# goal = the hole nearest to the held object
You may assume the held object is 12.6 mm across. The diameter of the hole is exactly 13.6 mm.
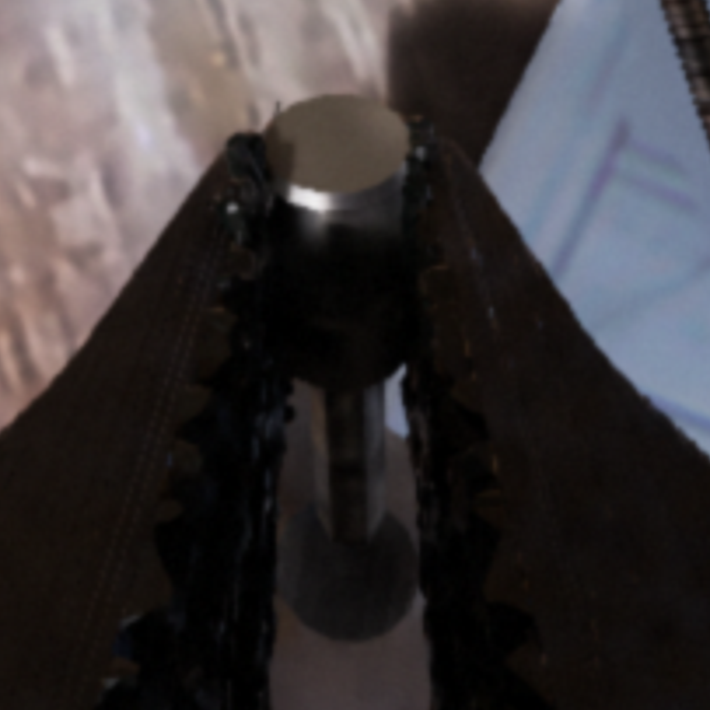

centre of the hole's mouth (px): (347, 564)
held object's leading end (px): (352, 519)
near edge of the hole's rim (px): (334, 641)
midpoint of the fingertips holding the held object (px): (341, 188)
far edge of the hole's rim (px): (359, 496)
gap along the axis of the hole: 1.7 mm
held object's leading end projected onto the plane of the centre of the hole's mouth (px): (350, 529)

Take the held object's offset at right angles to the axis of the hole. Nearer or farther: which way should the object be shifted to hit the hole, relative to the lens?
Nearer

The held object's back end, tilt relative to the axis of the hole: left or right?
left

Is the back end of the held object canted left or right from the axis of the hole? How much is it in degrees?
7° left
